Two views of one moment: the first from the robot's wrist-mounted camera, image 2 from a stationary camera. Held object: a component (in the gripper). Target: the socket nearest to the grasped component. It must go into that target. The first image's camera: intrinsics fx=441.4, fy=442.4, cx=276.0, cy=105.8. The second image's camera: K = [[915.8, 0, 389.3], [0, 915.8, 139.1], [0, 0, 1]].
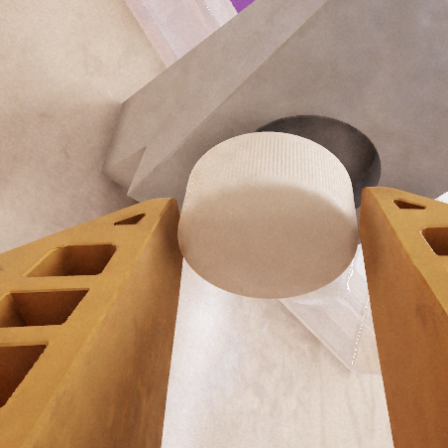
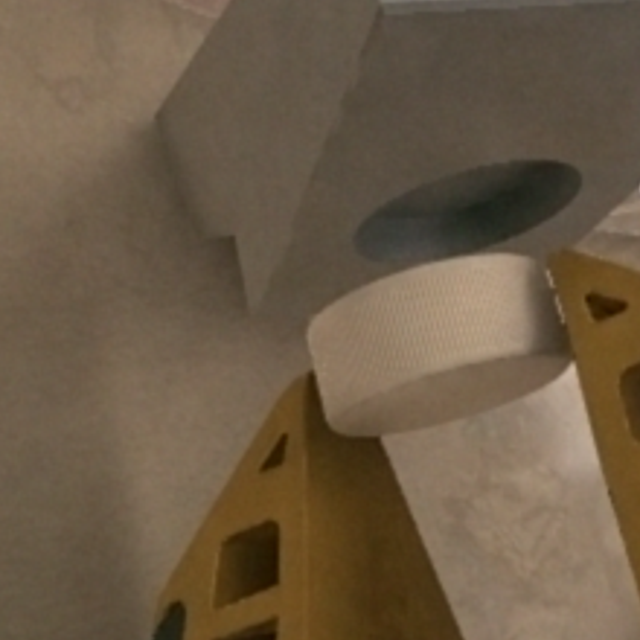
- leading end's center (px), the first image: (269, 197)
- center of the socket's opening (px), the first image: (306, 174)
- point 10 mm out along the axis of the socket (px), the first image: (307, 205)
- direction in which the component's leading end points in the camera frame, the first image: [0.02, -0.55, 0.84]
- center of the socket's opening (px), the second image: (467, 216)
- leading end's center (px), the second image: (428, 307)
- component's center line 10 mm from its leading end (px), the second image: (446, 373)
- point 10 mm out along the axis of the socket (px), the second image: (486, 277)
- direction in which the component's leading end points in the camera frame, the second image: [-0.24, -0.85, 0.47]
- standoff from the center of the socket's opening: 12.3 mm
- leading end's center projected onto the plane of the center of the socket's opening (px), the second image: (406, 229)
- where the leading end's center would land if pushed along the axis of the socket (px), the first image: (272, 158)

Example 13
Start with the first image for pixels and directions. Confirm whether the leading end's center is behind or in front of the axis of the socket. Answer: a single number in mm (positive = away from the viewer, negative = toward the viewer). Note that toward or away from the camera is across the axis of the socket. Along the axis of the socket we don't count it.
-4.9

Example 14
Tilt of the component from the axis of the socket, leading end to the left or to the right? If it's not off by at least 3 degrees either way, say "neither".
neither

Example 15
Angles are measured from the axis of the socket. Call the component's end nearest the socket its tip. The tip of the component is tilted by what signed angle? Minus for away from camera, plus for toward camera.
-2.2°

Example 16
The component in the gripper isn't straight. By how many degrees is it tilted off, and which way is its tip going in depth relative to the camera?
2.2°, tip away from the camera
